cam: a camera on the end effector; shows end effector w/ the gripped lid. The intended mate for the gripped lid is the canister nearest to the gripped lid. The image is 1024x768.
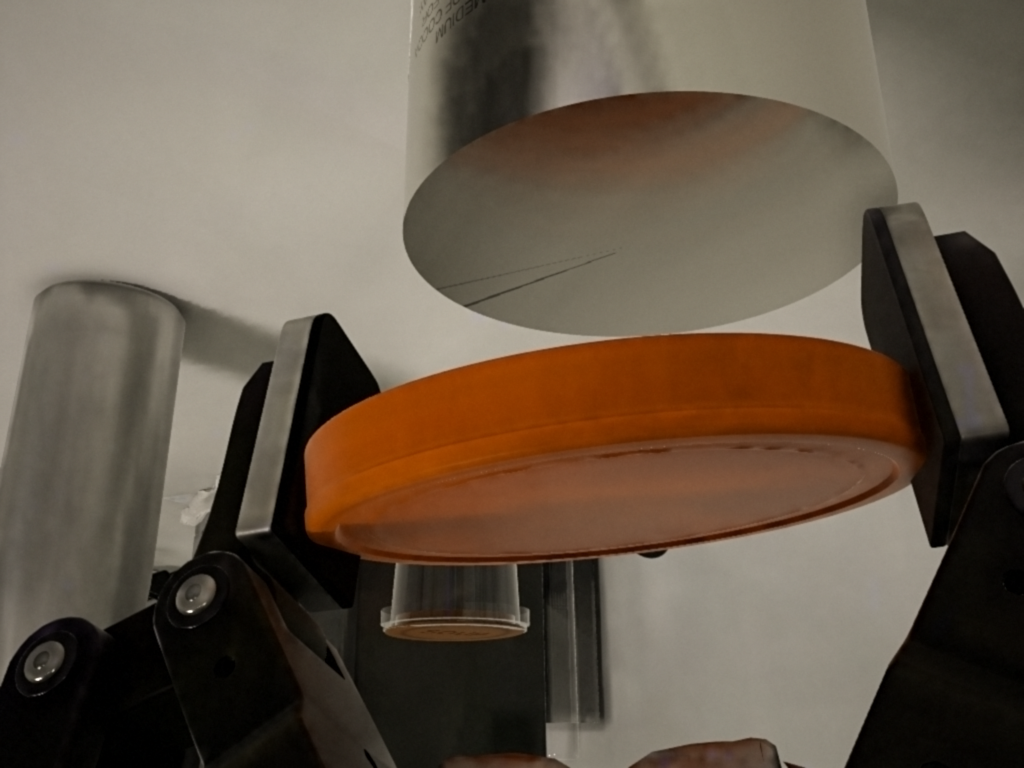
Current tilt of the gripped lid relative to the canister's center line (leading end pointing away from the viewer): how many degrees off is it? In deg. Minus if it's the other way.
-2
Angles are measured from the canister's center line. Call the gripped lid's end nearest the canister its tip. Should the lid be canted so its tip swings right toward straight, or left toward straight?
Right
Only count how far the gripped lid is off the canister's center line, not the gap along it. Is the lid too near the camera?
Yes
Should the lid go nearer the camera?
No
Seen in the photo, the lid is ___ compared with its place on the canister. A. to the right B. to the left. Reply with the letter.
B
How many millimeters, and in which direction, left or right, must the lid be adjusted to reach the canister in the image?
7.0 mm, right
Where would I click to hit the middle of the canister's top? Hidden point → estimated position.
[642, 243]
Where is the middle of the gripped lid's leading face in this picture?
[602, 442]
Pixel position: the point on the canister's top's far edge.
[642, 336]
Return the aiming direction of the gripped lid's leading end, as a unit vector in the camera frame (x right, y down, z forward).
[-0.09, -0.94, 0.32]
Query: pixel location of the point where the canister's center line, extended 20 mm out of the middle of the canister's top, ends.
[649, 366]
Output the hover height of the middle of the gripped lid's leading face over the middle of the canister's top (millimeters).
33.9 mm
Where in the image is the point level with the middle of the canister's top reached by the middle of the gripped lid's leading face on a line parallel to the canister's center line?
[593, 215]
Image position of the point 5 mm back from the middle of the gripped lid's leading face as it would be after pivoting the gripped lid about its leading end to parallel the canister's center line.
[603, 479]
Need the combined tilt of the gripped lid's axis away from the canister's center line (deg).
5 degrees
